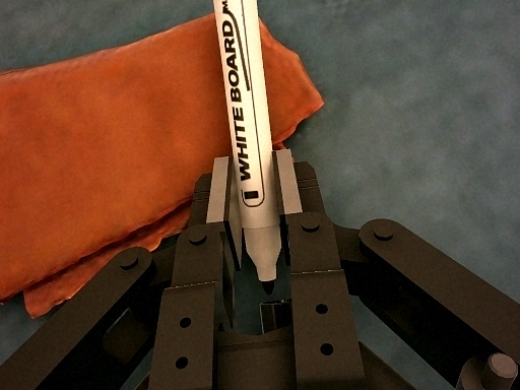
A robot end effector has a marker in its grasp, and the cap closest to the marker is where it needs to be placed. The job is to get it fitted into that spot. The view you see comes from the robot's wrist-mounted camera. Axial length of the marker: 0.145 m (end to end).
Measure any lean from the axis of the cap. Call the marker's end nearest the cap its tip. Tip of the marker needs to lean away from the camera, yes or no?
No
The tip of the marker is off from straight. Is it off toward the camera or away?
away
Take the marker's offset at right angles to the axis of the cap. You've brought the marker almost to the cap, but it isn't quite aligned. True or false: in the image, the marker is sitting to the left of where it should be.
True
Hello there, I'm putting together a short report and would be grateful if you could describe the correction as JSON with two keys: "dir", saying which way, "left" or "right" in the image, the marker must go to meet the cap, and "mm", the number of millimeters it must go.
{"dir": "right", "mm": 3.6}
